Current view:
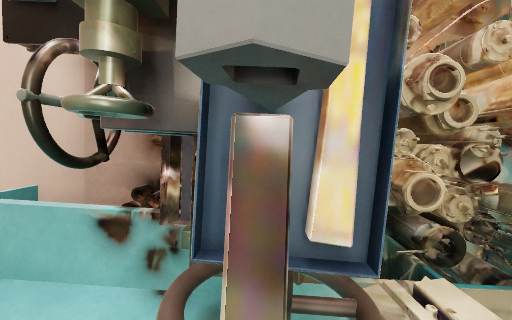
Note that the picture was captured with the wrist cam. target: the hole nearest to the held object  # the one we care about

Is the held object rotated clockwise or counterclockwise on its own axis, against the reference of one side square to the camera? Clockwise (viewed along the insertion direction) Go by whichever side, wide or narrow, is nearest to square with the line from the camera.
Clockwise

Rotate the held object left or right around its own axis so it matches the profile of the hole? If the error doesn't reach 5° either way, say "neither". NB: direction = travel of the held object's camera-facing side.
Left

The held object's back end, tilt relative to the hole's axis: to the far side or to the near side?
Near side

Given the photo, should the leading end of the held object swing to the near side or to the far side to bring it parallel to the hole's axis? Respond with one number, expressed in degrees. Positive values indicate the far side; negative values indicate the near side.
-8

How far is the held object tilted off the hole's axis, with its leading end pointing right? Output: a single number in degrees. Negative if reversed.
-1

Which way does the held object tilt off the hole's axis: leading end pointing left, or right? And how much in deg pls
1° left

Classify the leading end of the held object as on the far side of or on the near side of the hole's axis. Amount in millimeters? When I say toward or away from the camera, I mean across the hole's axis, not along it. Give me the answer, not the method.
9.1 mm to the far side

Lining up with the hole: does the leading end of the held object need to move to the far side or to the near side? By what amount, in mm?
9.1 mm to the near side

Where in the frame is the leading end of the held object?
x=260, y=118

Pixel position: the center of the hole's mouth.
x=262, y=76

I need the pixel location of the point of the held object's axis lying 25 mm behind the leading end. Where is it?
x=255, y=203

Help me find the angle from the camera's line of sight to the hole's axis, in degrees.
75

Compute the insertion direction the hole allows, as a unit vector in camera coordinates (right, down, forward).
[0.07, -0.99, -0.08]

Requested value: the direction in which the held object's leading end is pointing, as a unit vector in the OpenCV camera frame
[0.05, -1.00, 0.07]

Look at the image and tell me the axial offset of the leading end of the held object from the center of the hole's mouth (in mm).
9.8

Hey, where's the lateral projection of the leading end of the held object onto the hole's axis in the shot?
x=260, y=115

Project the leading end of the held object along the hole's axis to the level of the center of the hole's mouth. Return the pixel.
x=262, y=84

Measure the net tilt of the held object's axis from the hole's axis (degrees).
8
